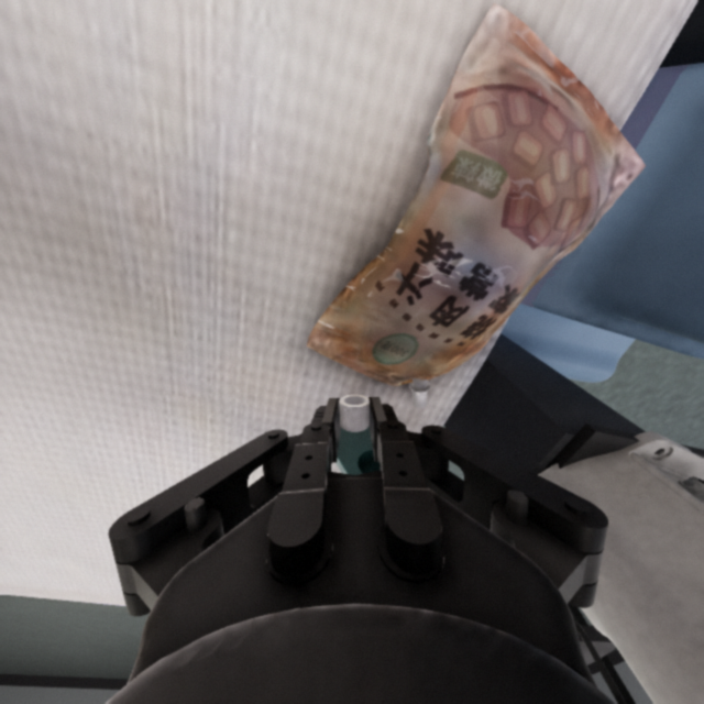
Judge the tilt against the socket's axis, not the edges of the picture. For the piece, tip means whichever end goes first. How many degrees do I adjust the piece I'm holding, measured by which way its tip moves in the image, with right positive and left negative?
8°

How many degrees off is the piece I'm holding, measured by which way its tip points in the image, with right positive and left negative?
-8°

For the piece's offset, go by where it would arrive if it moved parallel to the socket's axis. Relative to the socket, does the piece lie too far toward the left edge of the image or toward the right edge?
It lies too far toward the left edge.

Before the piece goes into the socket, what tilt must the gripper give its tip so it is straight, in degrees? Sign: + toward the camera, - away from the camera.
-14°

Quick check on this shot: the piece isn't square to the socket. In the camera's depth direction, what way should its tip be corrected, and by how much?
Away from the camera, 14°

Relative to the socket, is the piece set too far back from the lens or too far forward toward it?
Too far back from the lens, 4.8 mm.
